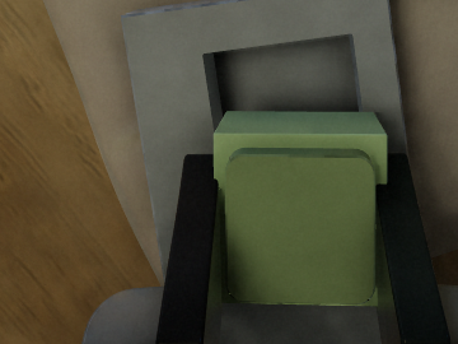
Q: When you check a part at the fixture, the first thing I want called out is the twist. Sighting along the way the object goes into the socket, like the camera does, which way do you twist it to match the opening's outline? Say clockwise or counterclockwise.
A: counterclockwise

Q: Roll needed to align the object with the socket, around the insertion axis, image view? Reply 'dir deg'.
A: ccw 7.7

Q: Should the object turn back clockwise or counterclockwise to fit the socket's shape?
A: counterclockwise

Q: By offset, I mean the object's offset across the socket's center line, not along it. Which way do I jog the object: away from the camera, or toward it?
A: toward

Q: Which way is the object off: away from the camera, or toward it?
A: away

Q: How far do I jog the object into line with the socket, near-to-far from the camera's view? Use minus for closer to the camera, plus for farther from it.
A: -13.3 mm

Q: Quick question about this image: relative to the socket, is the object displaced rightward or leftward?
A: It's displaced rightward.

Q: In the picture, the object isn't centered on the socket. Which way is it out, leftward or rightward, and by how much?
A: Rightward, 3.3 mm

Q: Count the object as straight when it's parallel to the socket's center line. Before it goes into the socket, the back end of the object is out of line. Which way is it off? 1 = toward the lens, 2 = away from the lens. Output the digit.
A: 1

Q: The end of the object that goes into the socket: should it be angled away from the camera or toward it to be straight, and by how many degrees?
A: Toward the camera, 3.2°

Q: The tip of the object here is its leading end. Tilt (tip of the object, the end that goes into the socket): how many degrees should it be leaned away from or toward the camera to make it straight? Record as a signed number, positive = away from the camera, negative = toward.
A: -3.2°
